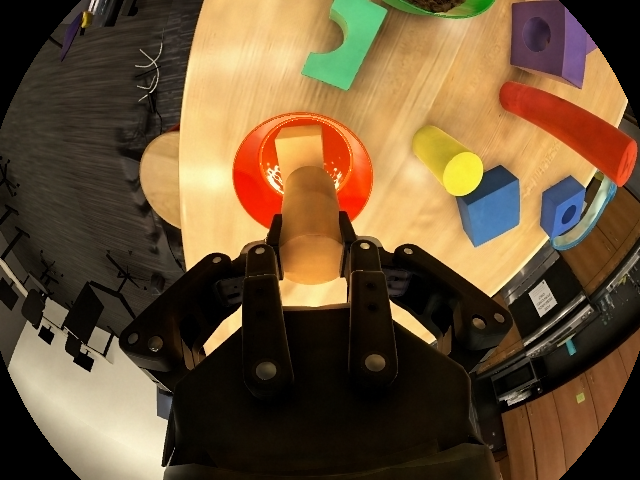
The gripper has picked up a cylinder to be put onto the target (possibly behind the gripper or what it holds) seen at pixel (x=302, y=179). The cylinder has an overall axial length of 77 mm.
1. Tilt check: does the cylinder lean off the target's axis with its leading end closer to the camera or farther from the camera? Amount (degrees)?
Farther, 1°
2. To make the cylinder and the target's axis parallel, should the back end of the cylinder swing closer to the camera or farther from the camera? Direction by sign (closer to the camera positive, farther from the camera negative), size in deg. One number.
-1
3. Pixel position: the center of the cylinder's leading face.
(309, 188)
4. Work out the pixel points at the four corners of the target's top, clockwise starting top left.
(274, 139), (321, 135), (327, 214), (288, 216)
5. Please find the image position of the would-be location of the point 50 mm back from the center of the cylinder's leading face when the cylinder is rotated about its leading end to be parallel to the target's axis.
(306, 229)
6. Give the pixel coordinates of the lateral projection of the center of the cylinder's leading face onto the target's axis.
(300, 193)
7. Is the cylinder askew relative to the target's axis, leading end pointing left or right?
Left
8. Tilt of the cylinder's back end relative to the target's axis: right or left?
Right
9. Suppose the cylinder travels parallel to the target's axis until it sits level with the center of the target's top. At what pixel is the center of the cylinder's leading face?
(311, 174)
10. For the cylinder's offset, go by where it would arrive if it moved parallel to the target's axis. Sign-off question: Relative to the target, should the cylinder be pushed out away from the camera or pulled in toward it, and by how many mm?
Out away from the camera, 5 mm
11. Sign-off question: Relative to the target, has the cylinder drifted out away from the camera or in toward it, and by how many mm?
In toward the camera, 5 mm
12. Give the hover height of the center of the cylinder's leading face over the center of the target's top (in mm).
24 mm
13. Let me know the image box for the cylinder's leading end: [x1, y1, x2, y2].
[284, 165, 334, 208]
